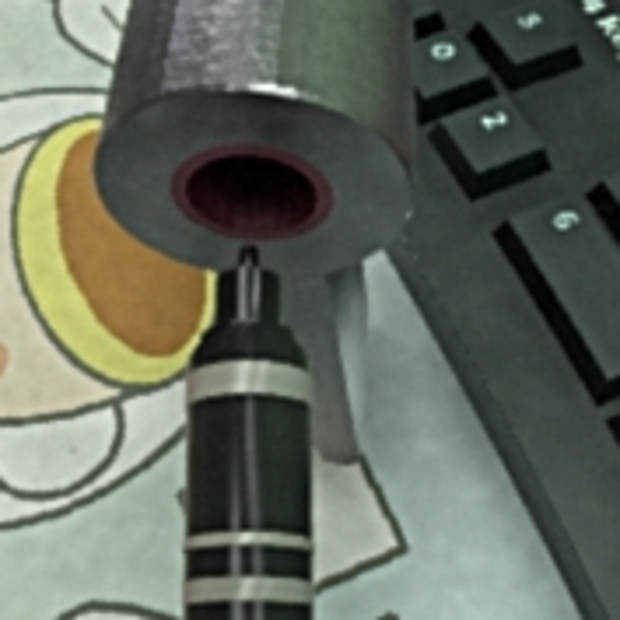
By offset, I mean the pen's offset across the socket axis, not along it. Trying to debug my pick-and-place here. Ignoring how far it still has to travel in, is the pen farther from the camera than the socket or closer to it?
Farther
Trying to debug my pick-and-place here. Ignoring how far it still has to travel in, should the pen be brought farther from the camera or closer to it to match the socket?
Closer
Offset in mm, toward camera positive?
-4.8 mm
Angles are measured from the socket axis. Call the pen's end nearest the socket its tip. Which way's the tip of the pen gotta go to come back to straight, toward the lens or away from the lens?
Away
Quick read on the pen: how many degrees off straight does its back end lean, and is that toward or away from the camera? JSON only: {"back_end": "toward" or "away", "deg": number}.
{"back_end": "away", "deg": 7}
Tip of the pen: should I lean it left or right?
Right.
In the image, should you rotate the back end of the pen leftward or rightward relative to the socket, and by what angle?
Leftward, 6°
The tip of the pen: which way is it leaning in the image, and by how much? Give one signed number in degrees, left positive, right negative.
6°
